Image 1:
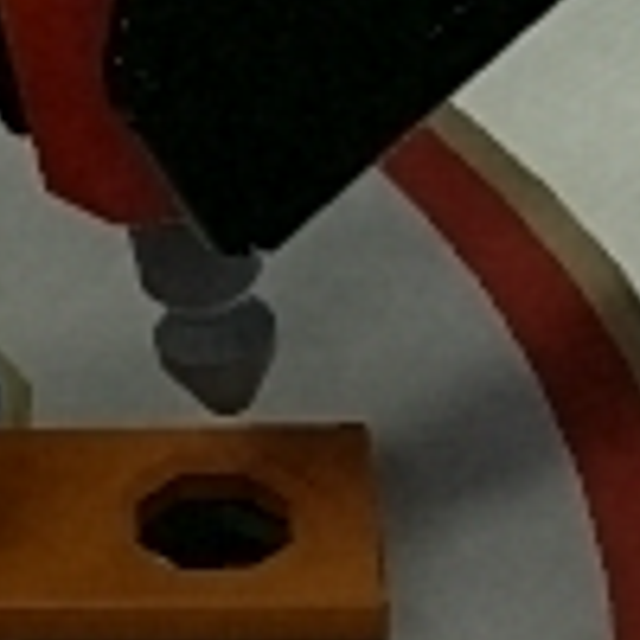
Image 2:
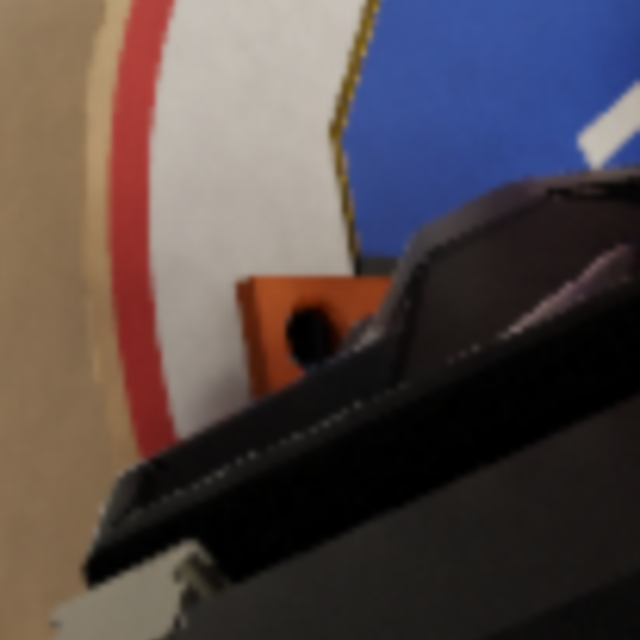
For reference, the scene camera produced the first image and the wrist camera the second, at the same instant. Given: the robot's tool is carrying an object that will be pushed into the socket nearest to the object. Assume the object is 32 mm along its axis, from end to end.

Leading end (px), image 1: [231, 404]
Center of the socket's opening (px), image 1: [213, 508]
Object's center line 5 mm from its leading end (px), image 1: [213, 323]
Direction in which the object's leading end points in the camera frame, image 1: [0.26, 0.84, 0.47]
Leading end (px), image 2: [343, 354]
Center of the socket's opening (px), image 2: [319, 339]
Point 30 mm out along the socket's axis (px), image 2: [524, 264]
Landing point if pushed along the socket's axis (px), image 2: [315, 364]
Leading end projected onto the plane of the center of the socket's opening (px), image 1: [233, 475]
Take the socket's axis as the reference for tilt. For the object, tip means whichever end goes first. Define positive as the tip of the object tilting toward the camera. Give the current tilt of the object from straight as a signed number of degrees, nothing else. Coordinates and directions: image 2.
8
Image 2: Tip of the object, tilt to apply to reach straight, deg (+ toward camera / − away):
-8°
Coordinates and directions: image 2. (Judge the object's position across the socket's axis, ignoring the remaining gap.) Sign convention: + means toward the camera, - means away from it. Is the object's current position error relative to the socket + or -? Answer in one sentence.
The error is +.
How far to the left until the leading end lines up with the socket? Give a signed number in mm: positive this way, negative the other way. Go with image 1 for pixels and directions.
1.1
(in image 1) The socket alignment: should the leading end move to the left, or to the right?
Left
